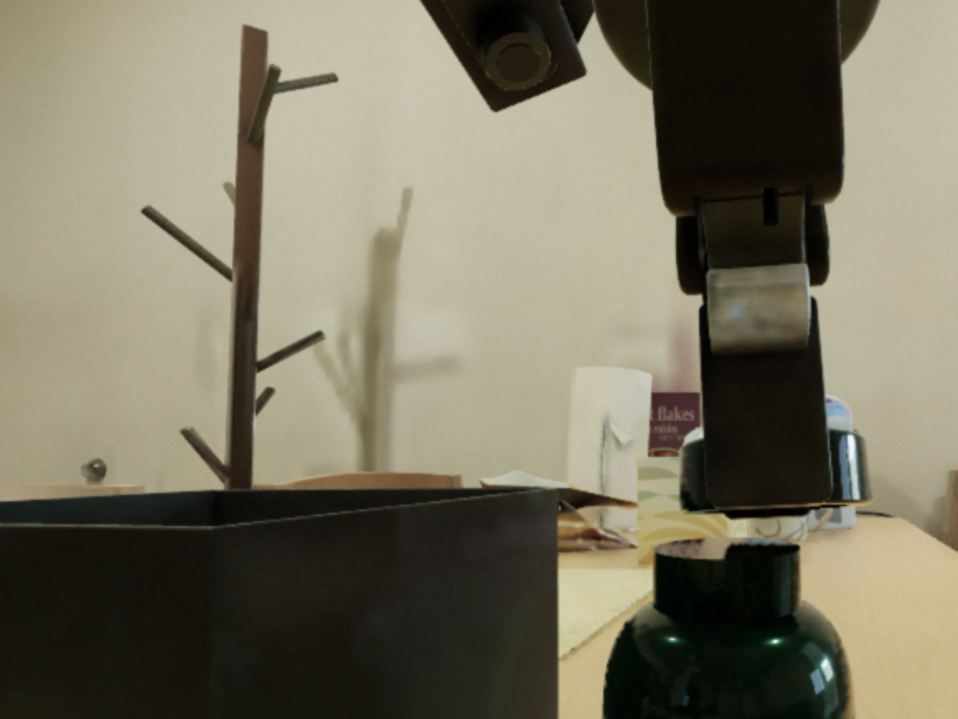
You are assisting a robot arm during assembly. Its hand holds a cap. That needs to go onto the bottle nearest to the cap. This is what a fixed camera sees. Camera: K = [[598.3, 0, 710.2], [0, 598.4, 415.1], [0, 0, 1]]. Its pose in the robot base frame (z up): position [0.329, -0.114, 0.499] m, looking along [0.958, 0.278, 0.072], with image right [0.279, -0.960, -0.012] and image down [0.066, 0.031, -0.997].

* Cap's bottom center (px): (775, 509)
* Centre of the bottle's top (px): (726, 547)
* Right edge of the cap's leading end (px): (871, 504)
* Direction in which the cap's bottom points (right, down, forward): [0.04, 0.98, -0.19]
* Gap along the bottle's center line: 7.6 mm
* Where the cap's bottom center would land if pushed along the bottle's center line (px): (775, 546)

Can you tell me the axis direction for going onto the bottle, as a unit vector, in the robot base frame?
[0.00, 0.00, -1.00]

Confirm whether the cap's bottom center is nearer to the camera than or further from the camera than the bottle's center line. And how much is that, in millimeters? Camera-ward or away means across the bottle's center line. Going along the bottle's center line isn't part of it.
Hard to tell from this view: somewhere between 5.0 mm nearer and 5.0 mm further. I'd look again from closer, or from another side.

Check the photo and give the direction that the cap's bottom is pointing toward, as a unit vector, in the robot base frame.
[-0.11, -0.07, -0.99]

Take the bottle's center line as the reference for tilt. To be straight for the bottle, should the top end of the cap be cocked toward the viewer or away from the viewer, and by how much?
Toward the viewer, 6.8°

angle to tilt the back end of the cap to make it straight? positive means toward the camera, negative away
+6.8°

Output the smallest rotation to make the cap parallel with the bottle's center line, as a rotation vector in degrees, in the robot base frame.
[4, -6, 0]

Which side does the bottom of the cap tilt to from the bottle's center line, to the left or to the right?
Right

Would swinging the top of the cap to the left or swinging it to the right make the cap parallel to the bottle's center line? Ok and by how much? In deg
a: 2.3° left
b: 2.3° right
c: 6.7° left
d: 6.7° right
b
